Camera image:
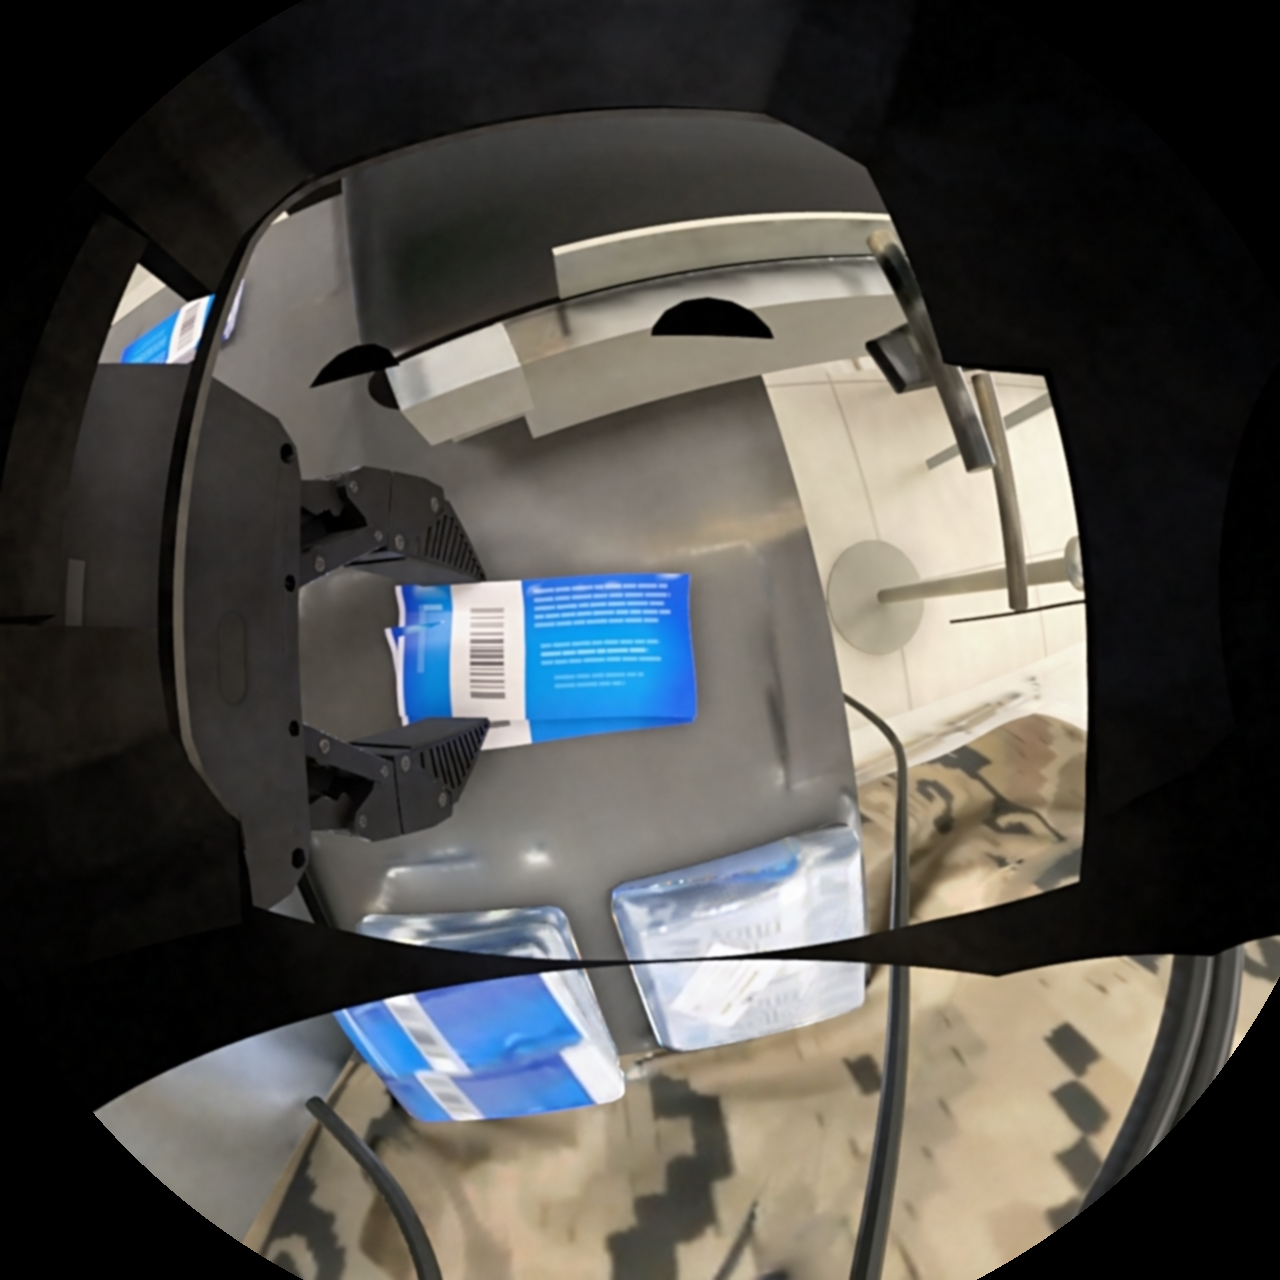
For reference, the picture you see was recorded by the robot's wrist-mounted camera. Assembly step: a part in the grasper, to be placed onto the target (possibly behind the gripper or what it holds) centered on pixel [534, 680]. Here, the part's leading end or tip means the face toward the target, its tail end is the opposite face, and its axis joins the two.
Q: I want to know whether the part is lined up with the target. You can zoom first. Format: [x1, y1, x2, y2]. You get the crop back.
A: [240, 380, 790, 930]
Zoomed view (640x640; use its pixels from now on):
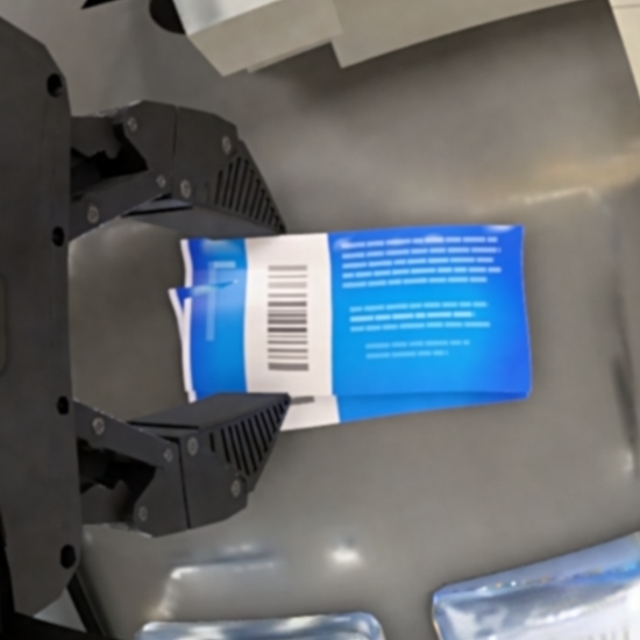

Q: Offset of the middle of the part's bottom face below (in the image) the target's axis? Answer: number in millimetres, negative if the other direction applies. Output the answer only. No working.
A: -9.3

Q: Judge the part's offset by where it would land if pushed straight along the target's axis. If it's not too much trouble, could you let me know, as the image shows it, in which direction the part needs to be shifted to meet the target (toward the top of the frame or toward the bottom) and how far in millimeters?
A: Toward the bottom of the frame, 9.3 mm

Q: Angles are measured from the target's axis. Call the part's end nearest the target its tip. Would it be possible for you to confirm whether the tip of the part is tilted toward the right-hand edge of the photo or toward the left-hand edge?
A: It is tilted toward the right-hand edge.

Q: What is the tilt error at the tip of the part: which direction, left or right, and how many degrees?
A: Right, 4.5°

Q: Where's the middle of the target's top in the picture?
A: [343, 349]

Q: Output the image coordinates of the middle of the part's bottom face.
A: [343, 323]

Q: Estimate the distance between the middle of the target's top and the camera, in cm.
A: 20.7 cm

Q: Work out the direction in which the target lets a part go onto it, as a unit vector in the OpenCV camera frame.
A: [-0.05, 0.00, 1.00]

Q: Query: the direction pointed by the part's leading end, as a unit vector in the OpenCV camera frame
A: [0.03, 0.00, 1.00]

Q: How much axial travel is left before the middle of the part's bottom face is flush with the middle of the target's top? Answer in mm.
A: Unclear when looking along the axis: about 0 to 15 mm. A side view would settle it.

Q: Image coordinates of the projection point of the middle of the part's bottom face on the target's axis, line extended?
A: [341, 350]

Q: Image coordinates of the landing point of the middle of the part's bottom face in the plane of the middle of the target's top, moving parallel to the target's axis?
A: [345, 323]
